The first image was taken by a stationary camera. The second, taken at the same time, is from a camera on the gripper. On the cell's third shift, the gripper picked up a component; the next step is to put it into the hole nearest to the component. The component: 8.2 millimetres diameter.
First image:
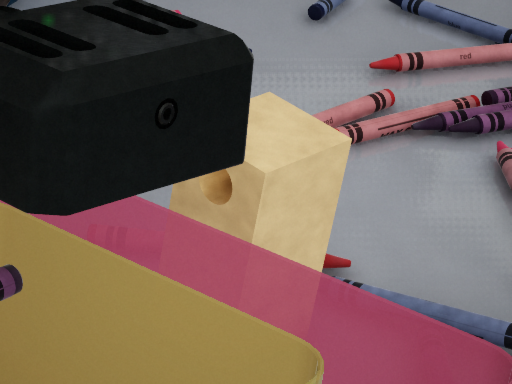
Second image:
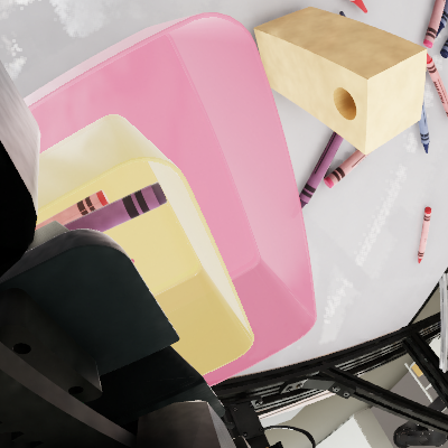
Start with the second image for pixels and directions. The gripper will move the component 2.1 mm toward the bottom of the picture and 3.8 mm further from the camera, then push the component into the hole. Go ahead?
No. That move goes the wrong way. Swing the component's tail end 2 degrees toward the bottom of the picture, pivoting on its leading end. Move the component 2.1 mm toward the bottom of the picture and 3.8 mm nearer to the camera. Then push it straight in.
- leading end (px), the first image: (14, 277)
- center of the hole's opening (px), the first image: (215, 182)
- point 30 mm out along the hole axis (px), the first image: (143, 211)
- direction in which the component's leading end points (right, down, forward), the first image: [0.68, -0.31, 0.66]
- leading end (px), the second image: (163, 191)
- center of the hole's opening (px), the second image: (344, 103)
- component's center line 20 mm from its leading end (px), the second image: (111, 215)
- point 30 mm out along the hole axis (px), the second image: (285, 135)
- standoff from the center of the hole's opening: 77.9 mm
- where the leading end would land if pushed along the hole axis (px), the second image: (337, 101)
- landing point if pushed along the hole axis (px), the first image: (215, 196)

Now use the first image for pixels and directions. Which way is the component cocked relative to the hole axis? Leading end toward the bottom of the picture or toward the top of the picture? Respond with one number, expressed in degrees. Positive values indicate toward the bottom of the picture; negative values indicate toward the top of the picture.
-2
